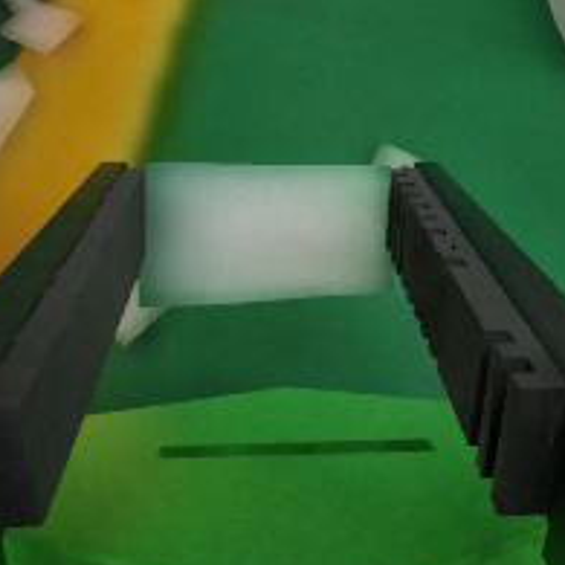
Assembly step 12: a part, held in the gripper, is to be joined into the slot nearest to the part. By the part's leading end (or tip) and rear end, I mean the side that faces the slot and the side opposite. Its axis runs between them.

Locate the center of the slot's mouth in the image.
(296, 448)

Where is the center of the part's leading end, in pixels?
(269, 303)

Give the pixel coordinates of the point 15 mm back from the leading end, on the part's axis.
(267, 202)

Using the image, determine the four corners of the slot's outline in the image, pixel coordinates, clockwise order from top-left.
(161, 445), (427, 438), (437, 451), (153, 459)

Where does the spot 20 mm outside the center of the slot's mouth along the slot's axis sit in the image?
(294, 314)

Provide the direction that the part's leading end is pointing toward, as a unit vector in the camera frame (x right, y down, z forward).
[0.02, 1.00, -0.06]

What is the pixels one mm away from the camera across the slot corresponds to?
2.0

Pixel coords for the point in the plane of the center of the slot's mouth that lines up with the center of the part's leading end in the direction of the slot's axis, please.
(271, 453)

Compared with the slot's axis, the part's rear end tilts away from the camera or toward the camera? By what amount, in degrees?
away, 1°

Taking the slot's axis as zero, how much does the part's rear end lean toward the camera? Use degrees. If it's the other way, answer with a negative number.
-1

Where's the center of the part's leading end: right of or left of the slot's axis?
left

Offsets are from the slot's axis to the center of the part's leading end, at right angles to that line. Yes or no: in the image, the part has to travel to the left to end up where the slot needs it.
No

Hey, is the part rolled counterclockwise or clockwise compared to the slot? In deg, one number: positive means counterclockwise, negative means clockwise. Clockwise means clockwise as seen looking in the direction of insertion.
9

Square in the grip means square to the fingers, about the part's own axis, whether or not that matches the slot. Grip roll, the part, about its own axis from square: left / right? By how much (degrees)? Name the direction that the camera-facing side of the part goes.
right, 9°
